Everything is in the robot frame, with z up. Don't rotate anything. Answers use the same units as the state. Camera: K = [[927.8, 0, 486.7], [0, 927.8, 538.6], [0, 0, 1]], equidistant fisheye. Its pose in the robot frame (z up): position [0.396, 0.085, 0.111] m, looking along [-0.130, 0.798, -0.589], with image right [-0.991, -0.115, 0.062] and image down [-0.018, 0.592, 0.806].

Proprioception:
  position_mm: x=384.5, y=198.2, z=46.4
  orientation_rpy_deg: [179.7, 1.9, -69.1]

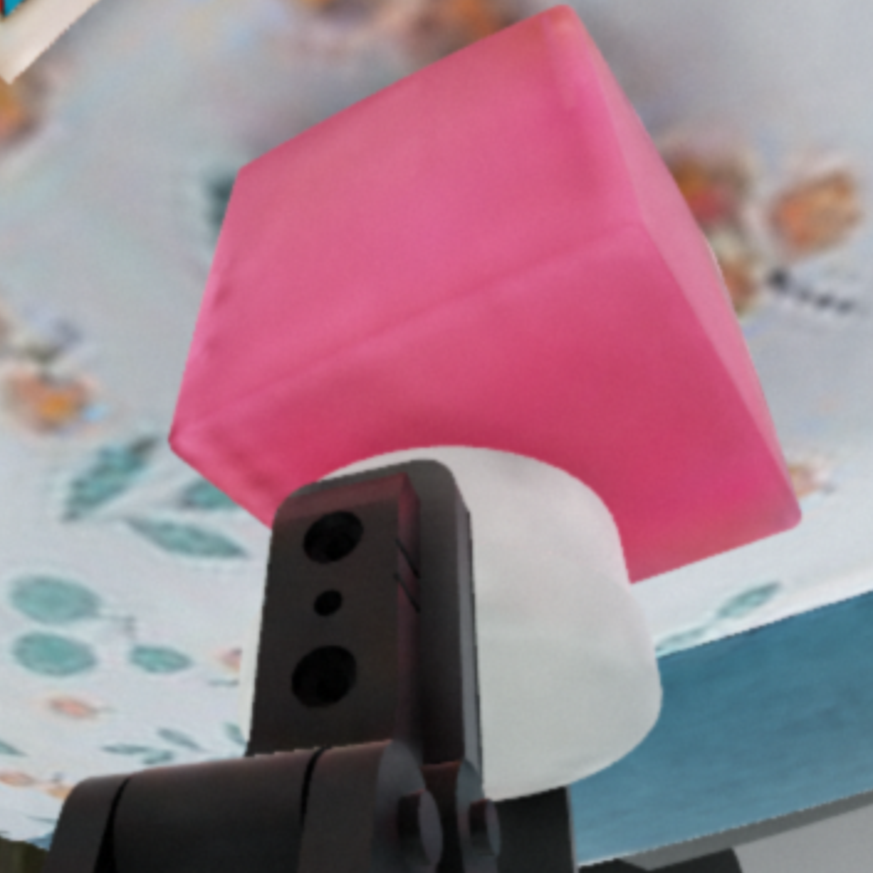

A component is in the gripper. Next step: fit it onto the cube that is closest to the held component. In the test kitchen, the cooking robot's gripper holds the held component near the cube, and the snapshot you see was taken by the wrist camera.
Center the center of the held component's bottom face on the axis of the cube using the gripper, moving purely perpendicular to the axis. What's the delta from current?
x=-9.3, y=-11.7, z=0.0
